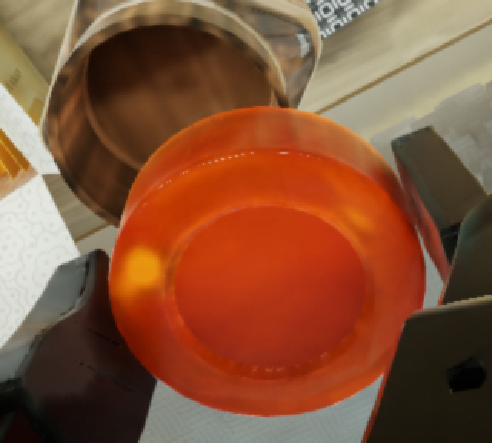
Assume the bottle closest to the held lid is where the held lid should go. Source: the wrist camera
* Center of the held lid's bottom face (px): (270, 243)
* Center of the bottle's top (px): (172, 135)
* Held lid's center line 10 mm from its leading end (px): (270, 276)
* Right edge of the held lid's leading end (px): (412, 247)
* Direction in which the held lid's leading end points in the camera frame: [-0.09, -0.45, 0.89]
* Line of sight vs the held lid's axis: 28°
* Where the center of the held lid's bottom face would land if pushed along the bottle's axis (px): (267, 215)
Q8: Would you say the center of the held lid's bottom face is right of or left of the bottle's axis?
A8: Right
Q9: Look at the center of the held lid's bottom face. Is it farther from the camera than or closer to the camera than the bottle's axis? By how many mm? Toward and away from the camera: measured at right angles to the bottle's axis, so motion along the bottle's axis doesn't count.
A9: 13.4 mm farther
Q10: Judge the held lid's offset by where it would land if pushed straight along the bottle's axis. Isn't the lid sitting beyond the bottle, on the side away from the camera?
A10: Yes
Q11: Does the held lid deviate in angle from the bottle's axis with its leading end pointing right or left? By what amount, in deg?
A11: 3° right
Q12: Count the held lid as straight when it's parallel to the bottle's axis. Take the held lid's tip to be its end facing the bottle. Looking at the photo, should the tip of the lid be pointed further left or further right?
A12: It should be pointed further left.
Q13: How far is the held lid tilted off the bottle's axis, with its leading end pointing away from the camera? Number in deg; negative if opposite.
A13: -1
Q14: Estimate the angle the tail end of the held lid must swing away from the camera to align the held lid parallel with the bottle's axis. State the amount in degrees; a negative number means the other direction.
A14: -1
